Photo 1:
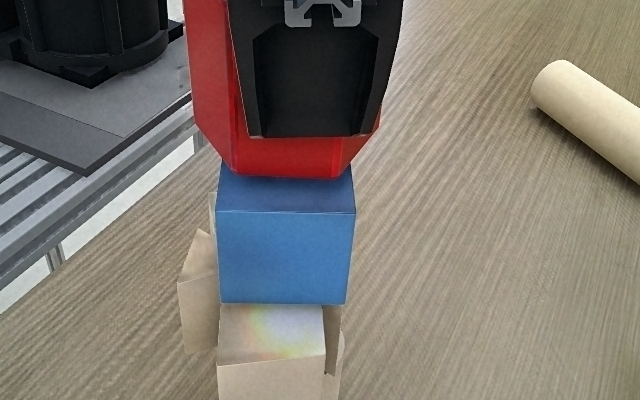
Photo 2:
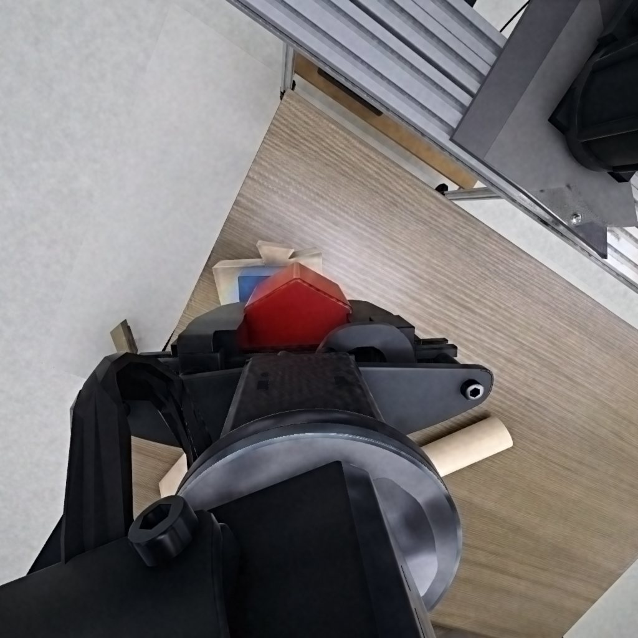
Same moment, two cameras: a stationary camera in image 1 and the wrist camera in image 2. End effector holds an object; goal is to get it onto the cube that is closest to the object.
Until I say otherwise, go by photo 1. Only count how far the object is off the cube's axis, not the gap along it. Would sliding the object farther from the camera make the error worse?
Yes
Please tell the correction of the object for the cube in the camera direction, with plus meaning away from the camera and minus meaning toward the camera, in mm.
-12.8 mm
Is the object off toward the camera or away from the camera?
away from the camera
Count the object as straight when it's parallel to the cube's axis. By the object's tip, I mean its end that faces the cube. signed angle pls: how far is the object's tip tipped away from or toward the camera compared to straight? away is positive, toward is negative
+3°
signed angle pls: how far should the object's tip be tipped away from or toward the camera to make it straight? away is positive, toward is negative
-3°
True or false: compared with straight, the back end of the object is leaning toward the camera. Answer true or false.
true
